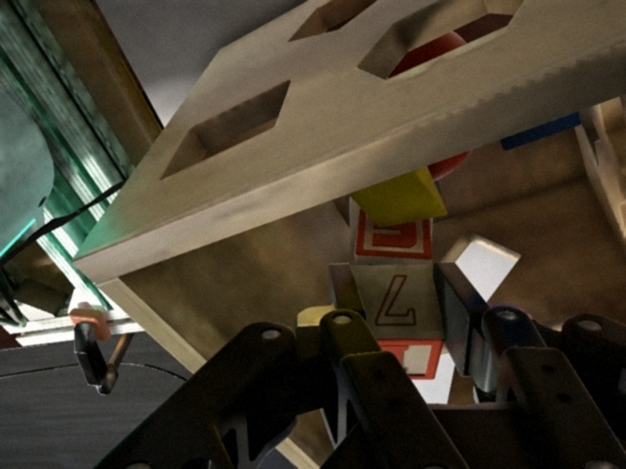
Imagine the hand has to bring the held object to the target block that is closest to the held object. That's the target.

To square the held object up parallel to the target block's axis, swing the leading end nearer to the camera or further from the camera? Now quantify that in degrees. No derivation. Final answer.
9° further
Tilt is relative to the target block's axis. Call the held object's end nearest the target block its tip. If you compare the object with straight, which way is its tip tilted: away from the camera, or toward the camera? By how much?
Toward the camera, 9 degrees
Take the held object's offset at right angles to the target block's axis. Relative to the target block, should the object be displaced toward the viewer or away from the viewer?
Away from the viewer
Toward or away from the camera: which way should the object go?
Away from the camera
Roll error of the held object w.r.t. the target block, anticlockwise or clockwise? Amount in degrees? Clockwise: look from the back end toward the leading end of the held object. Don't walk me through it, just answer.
1° anticlockwise
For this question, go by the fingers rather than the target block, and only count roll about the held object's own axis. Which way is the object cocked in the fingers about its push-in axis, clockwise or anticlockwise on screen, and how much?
anticlockwise, 5°
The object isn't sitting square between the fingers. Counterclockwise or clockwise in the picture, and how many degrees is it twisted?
Counterclockwise, 5°
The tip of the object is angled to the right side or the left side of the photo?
It is angled to the left side.
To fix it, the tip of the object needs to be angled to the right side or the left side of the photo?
It needs to be angled to the right side.
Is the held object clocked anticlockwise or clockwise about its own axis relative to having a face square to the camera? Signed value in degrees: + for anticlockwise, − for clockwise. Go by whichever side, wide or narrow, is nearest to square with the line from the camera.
-5
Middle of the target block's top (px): x=391, y=283
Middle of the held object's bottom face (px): x=389, y=287
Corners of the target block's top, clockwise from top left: x=354, y=254, x=433, y=258, x=425, y=311, x=353, y=305
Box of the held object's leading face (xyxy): [348, 262, 434, 309]
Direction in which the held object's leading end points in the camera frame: [0.04, -0.76, 0.65]
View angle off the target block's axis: 46°
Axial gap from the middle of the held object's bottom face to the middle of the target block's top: 11.4 mm
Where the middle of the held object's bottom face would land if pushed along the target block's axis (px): x=390, y=266
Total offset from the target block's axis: 9.9 mm
